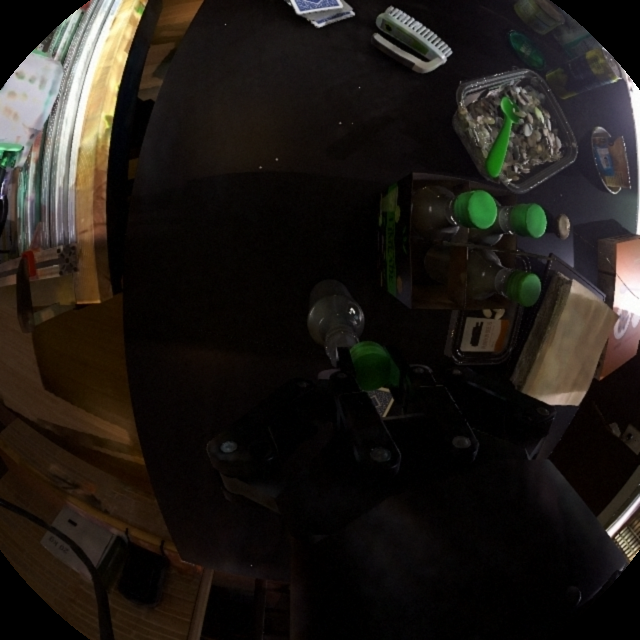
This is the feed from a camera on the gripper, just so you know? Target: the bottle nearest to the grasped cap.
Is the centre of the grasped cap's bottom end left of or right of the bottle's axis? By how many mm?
Right, 12.0 mm
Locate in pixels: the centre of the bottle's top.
[345, 356]
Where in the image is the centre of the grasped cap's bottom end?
[366, 359]
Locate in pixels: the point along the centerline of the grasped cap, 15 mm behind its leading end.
[370, 370]
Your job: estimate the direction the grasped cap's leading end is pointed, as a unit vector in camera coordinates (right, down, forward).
[-0.02, -0.31, 0.95]
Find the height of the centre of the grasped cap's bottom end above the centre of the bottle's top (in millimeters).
7.6 mm
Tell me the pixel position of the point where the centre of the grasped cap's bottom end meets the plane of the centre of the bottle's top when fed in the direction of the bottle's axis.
[363, 354]
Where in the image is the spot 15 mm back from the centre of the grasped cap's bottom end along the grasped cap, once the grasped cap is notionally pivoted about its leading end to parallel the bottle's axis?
[370, 371]
